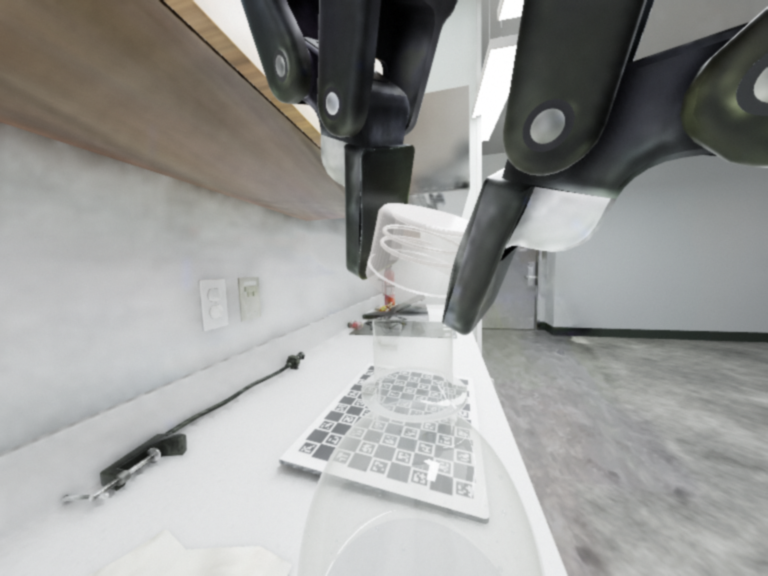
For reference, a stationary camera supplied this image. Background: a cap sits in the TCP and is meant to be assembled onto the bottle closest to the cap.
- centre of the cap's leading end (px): (416, 280)
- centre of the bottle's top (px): (412, 381)
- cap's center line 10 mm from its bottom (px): (425, 249)
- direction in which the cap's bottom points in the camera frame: [-0.20, 0.87, 0.45]
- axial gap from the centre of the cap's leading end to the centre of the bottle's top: 30 mm
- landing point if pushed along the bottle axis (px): (417, 377)
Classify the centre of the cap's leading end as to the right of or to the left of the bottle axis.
right
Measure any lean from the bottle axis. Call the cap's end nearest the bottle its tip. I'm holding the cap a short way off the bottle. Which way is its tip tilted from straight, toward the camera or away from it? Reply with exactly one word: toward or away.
away
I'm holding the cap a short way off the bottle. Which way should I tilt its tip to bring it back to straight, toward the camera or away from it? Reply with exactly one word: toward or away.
toward
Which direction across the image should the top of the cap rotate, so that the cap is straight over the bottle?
Left
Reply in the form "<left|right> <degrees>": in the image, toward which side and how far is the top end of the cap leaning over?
right 16
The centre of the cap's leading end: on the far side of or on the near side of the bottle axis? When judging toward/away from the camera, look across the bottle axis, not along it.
far side
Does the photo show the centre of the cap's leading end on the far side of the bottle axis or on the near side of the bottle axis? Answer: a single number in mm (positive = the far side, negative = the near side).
3
